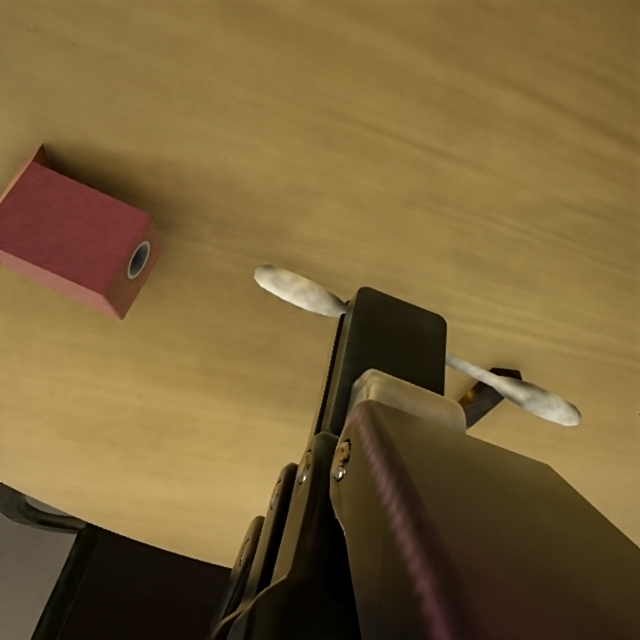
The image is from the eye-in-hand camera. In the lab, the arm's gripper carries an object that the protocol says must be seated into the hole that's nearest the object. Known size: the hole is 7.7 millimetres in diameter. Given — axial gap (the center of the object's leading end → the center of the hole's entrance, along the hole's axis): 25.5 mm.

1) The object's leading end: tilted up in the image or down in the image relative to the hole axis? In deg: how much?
0°
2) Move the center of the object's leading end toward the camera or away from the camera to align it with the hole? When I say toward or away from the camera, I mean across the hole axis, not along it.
away
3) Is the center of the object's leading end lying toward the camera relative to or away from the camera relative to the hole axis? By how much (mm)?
toward, 5.0 mm
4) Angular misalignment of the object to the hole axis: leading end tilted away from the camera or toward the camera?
toward
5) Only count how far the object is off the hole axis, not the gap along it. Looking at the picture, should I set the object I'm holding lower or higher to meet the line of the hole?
lower
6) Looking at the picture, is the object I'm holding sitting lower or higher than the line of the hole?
higher
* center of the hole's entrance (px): [138, 260]
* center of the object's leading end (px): [255, 270]
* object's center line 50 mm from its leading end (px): [457, 364]
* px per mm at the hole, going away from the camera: 1.6
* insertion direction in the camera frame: [-0.91, -0.41, -0.02]
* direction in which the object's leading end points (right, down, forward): [-0.91, -0.41, -0.09]
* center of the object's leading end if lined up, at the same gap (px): [242, 306]
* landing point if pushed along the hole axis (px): [147, 221]
